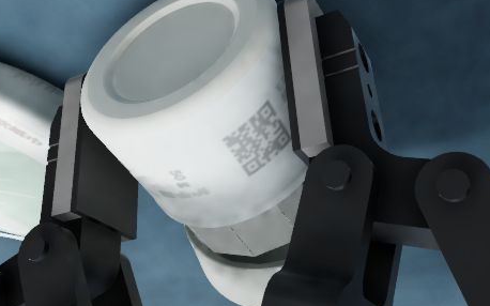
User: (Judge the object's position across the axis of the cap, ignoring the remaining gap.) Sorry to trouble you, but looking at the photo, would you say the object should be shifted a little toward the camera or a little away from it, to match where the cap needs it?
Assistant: away
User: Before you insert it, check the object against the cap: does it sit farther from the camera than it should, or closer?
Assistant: Closer
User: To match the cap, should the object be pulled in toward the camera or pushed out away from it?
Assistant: Pushed out
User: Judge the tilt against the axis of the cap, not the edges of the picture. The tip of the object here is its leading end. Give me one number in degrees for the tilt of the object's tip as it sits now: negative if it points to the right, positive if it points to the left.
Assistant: -10°
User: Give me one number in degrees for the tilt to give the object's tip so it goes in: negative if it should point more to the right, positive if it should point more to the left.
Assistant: +10°
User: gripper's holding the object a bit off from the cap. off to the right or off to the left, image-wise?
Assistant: to the left
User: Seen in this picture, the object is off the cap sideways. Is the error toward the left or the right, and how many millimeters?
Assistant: Toward the left, 1 mm
